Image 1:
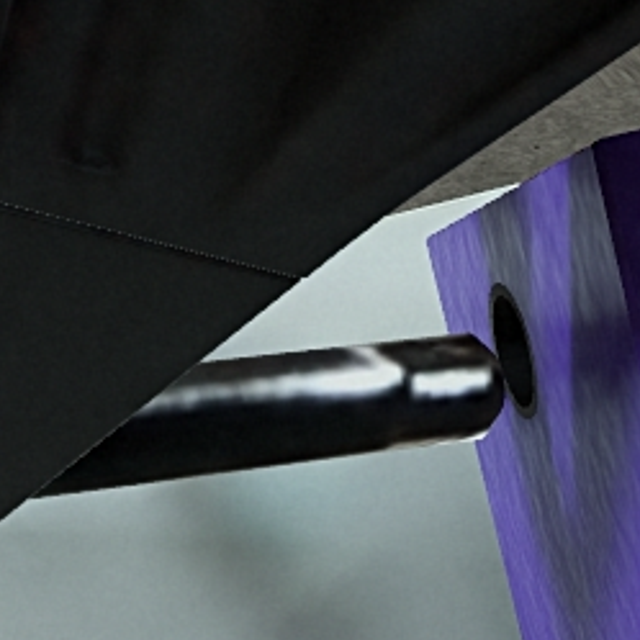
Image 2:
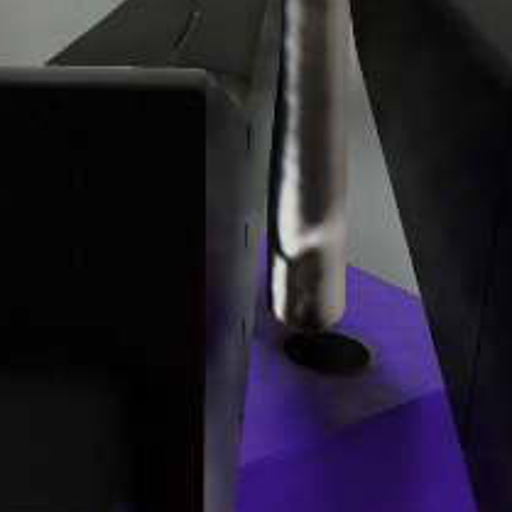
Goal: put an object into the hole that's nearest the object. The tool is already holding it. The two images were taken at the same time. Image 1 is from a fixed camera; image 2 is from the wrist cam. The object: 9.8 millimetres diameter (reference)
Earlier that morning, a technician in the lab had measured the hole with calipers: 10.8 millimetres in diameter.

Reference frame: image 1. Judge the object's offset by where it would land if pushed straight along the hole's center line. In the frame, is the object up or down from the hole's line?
It's down from the line in the frame.

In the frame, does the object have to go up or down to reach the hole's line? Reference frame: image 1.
It has to go up in the frame.

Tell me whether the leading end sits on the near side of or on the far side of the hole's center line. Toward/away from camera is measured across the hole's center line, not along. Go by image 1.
Near side

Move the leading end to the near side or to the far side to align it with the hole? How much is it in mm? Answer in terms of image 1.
Far side, 1.3 mm

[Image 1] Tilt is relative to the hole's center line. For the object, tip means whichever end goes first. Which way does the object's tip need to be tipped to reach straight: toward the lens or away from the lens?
Toward the lens, by 7°.

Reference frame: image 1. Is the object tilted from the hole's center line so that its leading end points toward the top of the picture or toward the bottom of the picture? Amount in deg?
Down, 7°
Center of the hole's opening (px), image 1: [512, 351]
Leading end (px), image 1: [492, 383]
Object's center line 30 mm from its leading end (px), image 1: [174, 422]
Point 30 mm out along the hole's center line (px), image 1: [203, 432]
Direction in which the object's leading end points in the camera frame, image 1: [0.94, -0.15, 0.29]
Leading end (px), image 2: [304, 319]
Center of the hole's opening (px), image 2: [325, 350]
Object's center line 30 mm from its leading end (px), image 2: [308, 79]
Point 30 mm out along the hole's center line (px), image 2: [329, 95]
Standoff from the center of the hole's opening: 3.0 mm
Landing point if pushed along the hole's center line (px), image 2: [304, 345]
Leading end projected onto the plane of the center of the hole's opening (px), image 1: [522, 376]
